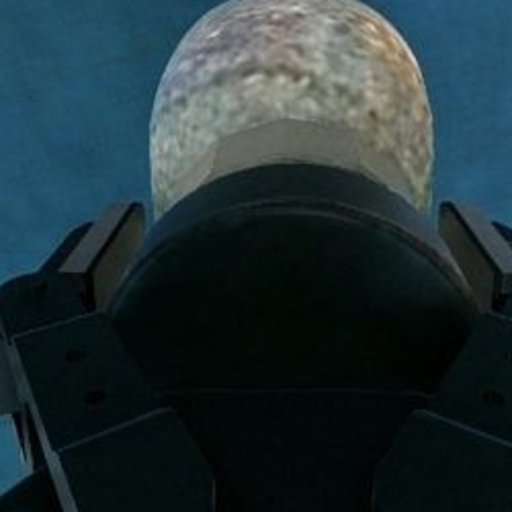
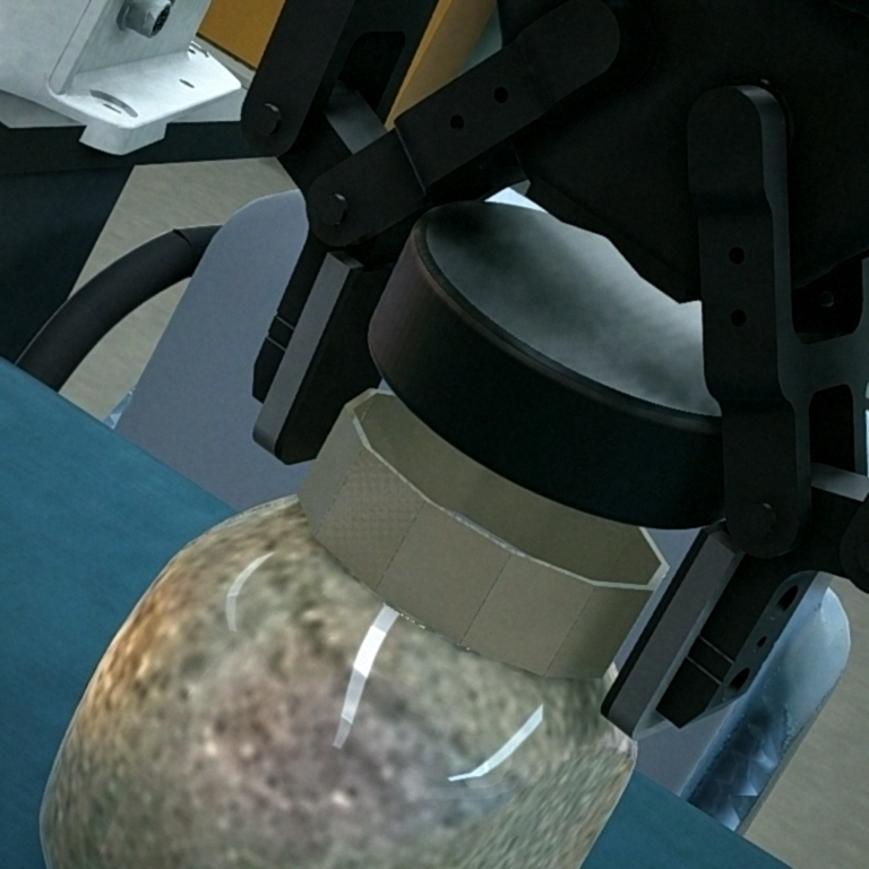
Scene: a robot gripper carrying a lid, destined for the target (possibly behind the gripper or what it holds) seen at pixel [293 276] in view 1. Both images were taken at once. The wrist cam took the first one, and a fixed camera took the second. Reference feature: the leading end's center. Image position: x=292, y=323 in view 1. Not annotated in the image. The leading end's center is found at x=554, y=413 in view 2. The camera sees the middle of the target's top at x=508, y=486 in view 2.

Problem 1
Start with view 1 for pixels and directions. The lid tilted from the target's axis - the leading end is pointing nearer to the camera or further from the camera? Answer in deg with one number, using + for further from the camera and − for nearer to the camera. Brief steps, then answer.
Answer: Leading end at x=292, y=323
10 mm back along its center line: x=292, y=354
If it were straight, that would be at x=293, y=361
The difference has a component of 6.4 px nearer to the camera
At about 4.42 px/mm, that's 6.4 / 4.42 = 1.4 mm
Its rear end leans asin(1.4 / 10) = 8° that way, so its leading end points further from the camera
Answer: +8
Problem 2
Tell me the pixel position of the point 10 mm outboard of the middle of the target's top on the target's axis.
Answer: x=294, y=306
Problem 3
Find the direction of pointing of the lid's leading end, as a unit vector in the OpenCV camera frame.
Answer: [0.01, -0.24, 0.97]
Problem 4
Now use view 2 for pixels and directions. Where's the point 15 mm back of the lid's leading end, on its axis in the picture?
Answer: x=593, y=334
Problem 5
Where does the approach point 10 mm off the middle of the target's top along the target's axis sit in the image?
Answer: x=538, y=434
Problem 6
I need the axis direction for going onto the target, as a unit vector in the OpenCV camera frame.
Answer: [-0.47, 0.84, 0.28]
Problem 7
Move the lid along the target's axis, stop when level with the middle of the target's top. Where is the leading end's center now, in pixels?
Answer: x=511, y=488
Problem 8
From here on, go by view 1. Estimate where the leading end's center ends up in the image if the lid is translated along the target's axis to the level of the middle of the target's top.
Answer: x=291, y=277
